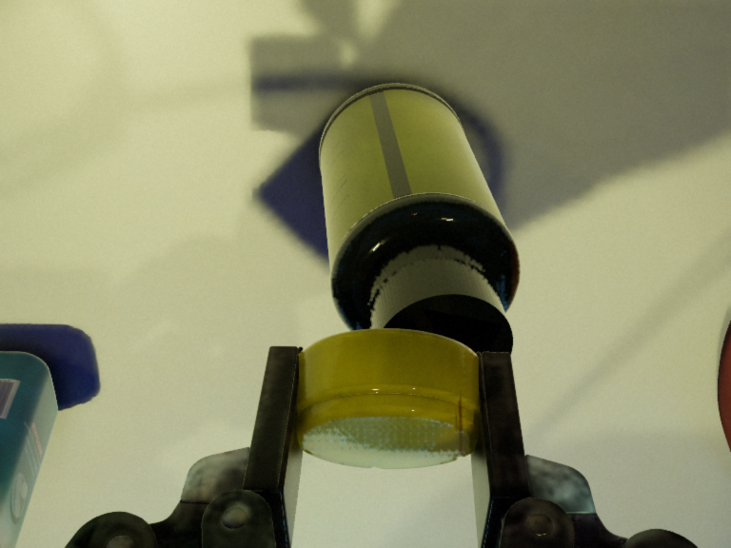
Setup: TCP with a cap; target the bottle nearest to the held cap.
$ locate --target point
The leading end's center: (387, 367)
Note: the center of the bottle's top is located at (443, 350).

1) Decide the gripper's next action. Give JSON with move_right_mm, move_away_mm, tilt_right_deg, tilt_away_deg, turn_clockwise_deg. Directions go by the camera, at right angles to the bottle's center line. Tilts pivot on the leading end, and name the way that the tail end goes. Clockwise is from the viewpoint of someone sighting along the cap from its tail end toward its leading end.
{"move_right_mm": 13.0, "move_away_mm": 7.6, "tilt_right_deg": 11, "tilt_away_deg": -25, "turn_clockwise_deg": 0}
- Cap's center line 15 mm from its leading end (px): (387, 434)
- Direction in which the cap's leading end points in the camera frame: [0.02, -0.87, 0.49]
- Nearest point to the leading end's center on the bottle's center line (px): (451, 380)
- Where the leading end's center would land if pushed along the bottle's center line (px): (382, 337)
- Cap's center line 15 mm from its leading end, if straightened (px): (396, 417)
